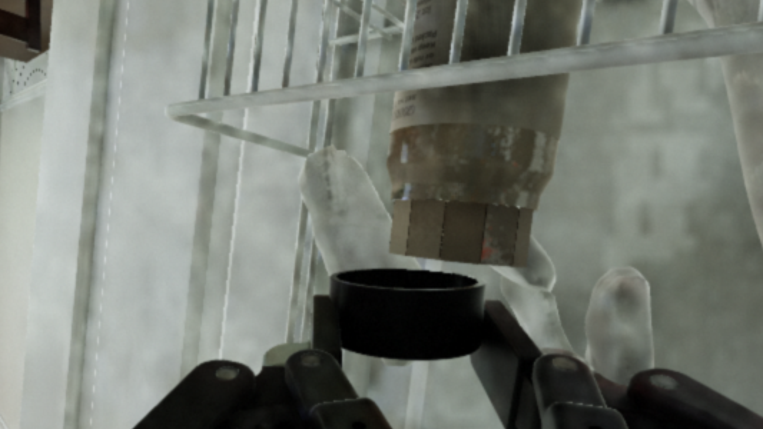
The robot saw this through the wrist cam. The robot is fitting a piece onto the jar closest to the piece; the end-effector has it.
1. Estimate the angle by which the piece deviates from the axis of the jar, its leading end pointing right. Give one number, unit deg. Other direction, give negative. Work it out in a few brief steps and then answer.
Leading end at [405, 277]
10 mm back along its center line: [404, 311]
If it were straight, that would be at [401, 311]
The difference has a component of 2.7 px right
At about 3.45 px/mm, that's 2.7 / 3.45 = 0.8 mm
Its rear end leans asin(0.8 / 10) = 5° that way, so its leading end points left
=> -5
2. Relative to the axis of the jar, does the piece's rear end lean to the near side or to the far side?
Far side
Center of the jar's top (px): [454, 259]
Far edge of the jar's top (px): [452, 257]
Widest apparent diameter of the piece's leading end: 156 px
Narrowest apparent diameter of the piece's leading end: 21 px
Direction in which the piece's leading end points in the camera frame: [0.01, -0.99, -0.12]
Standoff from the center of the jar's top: 6.7 mm
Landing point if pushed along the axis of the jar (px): [408, 255]
